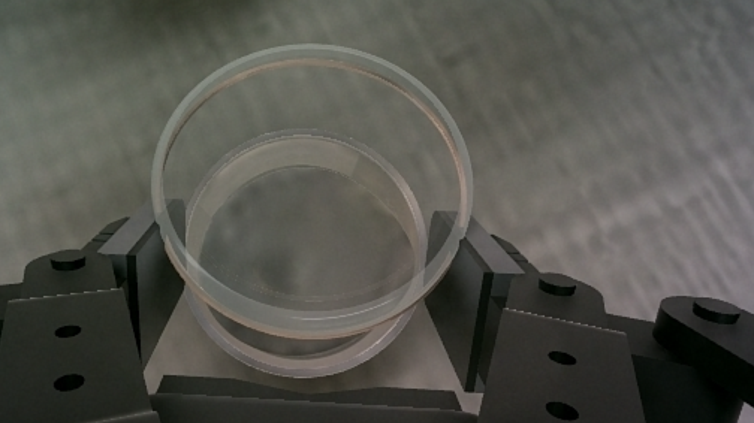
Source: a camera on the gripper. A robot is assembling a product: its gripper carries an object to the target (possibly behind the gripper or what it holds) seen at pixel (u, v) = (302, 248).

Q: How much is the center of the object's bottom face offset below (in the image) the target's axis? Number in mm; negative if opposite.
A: -11
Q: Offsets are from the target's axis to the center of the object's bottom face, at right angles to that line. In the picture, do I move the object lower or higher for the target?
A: Move it lower in the picture.
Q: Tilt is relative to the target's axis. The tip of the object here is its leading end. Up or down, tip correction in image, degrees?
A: Up 15°
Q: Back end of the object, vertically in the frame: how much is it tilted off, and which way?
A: 15°, up
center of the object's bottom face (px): [310, 185]
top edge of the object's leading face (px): [307, 61]
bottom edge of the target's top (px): [302, 379]
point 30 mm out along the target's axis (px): [303, 231]
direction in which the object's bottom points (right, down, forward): [0.02, 0.40, 0.92]
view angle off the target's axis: 6°
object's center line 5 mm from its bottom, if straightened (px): [310, 180]
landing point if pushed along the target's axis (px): [308, 203]
